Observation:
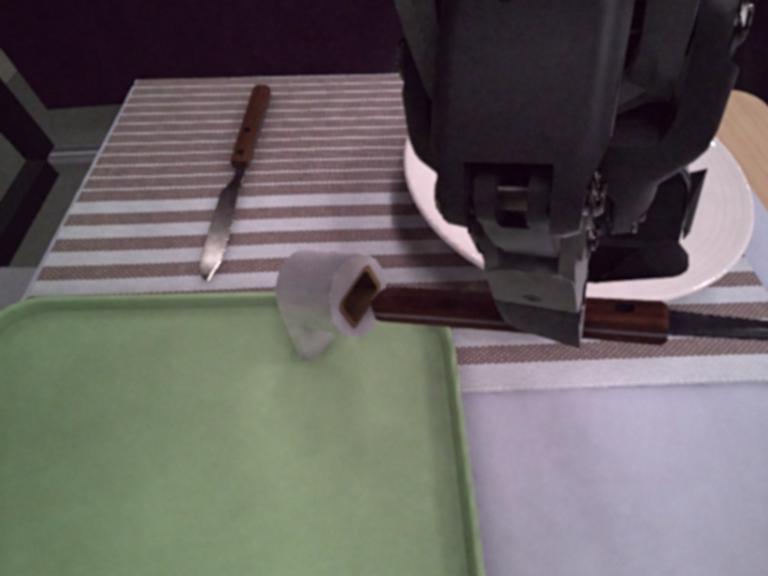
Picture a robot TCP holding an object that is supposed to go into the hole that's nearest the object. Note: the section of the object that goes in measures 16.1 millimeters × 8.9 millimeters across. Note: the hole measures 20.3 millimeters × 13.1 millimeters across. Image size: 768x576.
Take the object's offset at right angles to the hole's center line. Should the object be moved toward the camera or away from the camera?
toward the camera
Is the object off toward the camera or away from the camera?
away from the camera
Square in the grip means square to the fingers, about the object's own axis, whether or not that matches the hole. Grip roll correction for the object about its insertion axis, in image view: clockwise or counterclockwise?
counterclockwise
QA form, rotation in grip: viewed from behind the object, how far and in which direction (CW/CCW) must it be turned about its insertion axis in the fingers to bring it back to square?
14° CCW
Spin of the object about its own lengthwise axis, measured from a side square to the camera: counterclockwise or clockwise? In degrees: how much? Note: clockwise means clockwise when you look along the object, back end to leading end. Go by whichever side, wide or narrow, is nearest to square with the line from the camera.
35° counterclockwise
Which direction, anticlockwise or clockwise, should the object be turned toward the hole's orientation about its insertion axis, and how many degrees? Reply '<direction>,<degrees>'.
anticlockwise,19
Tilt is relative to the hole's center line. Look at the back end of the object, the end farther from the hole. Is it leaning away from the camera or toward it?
Away
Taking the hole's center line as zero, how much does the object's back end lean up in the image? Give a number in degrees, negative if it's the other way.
5
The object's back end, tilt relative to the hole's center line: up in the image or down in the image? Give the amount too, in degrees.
5° up
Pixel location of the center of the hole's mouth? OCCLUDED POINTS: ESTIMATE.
(360, 296)
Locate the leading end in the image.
(377, 303)
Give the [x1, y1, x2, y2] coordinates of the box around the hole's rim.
[341, 268, 378, 324]
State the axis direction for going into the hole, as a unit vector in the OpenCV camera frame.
[-0.79, -0.12, 0.60]
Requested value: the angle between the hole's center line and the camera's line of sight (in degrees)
51
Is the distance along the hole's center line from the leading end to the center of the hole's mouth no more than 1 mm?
No
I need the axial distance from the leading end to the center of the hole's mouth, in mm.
7.5
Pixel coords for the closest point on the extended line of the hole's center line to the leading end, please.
(374, 298)
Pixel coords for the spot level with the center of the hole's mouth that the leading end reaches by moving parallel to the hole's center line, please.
(363, 300)
